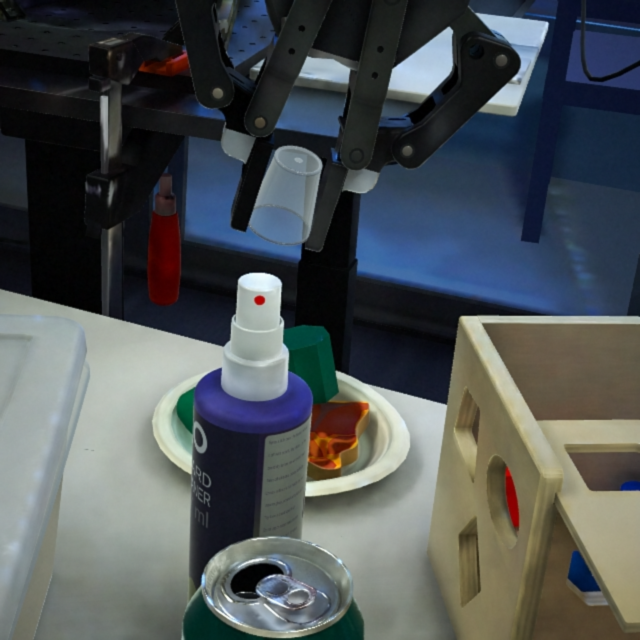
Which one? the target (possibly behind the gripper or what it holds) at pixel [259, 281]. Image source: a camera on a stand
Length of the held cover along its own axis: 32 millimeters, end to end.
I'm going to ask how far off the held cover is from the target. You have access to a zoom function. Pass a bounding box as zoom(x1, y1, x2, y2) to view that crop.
zoom(170, 110, 410, 350)
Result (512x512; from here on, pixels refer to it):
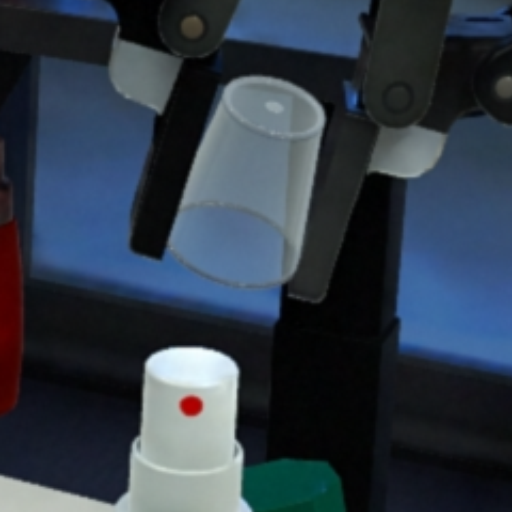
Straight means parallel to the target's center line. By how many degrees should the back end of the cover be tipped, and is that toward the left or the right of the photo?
11°, toward the left.
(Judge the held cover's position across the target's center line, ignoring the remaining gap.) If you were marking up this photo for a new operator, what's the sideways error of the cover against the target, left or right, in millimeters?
Right, 6 mm
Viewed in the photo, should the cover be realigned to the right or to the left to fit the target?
Left
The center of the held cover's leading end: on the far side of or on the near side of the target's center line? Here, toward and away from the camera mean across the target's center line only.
near side
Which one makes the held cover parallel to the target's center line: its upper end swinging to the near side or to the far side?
far side
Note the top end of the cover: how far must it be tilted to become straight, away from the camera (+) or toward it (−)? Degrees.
13°
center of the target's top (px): (191, 364)
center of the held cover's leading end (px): (230, 246)
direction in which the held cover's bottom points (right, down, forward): [-0.27, 0.75, 0.61]
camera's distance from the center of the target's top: 49.7 cm
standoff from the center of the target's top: 26 mm
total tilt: 17 degrees
